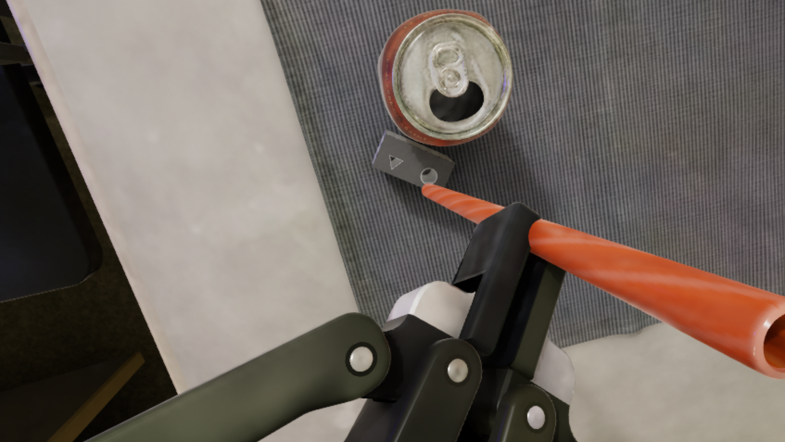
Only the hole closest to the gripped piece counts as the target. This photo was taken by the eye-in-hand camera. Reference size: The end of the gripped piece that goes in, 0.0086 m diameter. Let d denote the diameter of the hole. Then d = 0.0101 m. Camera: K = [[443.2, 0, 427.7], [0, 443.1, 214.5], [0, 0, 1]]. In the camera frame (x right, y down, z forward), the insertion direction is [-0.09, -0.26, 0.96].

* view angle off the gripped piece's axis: 10°
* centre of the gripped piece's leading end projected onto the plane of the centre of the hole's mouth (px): (424, 182)
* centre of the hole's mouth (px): (429, 176)
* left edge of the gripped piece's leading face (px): (421, 190)
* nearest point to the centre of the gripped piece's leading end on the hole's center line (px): (432, 183)
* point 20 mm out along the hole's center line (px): (432, 182)

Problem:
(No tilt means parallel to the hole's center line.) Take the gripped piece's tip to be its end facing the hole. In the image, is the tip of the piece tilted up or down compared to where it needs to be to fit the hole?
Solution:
down

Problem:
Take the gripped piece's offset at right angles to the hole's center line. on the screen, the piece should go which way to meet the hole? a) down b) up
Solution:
b

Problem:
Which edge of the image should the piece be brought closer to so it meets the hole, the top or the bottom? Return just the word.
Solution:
top
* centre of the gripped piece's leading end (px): (428, 190)
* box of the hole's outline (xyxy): [421, 168, 436, 184]
